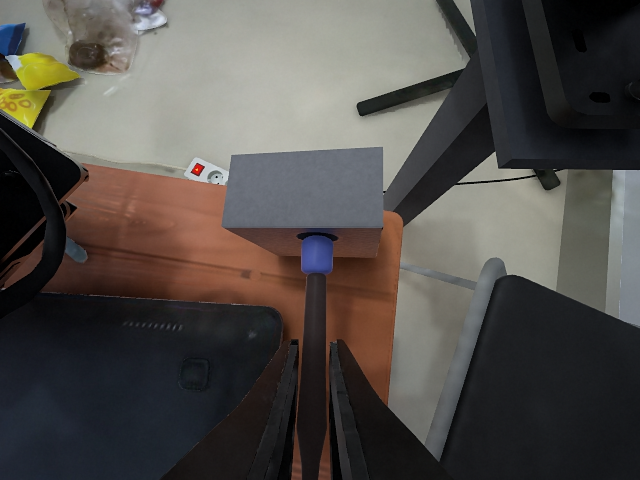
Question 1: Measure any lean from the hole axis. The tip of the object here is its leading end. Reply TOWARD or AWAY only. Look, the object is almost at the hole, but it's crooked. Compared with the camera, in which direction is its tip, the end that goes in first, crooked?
AWAY

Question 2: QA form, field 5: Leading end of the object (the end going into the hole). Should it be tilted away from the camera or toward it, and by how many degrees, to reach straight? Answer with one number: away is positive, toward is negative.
-4.6°
